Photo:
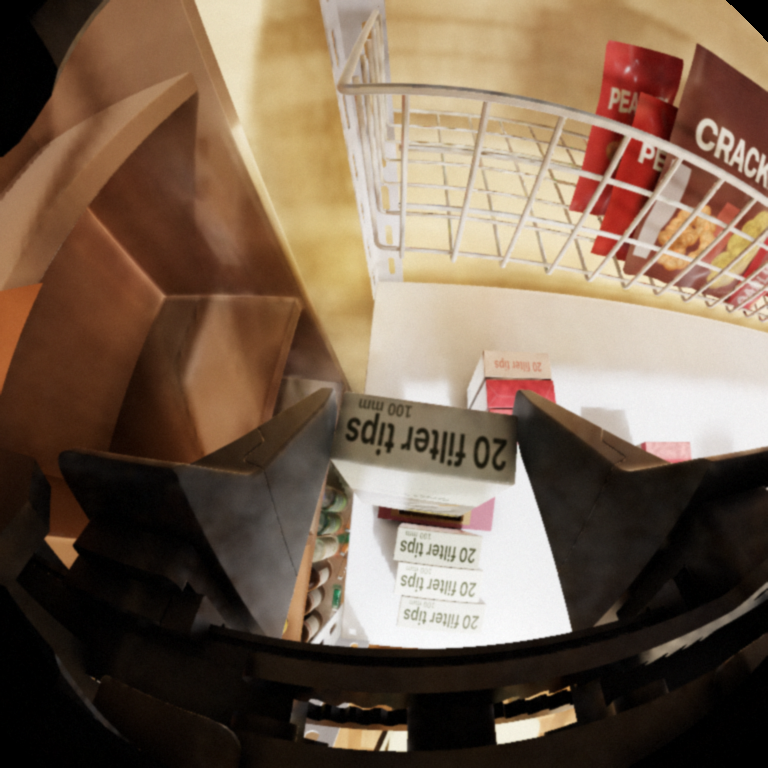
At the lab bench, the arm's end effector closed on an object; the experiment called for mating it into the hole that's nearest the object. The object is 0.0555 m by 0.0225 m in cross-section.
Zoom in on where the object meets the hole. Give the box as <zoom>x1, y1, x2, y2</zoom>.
<zoom>310, 390, 480, 560</zoom>
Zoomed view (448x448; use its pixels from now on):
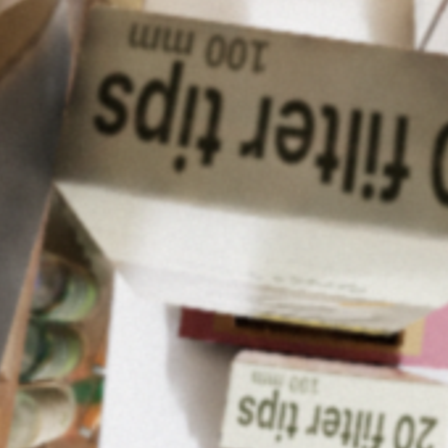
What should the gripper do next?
Swing the object's back end 2° to the left and 5° toward the bottom of the picture, pivoting on its leading end. Shift the object 17.5 mm to the right and 4.5 mm toward the bottom of the picture. Then guide it straight in.
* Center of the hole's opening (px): (322, 301)
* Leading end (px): (271, 268)
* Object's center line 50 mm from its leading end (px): (284, 219)
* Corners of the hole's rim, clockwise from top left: (242, 254), (412, 275), (403, 346), (231, 325)
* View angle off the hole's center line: 4°
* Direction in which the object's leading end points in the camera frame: [0.03, 0.45, 0.89]
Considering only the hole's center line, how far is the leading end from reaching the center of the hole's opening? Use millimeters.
Hard to tell when looking along the axis: probably 90 to 123 mm. A side view would help.
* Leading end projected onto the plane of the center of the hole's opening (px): (269, 289)
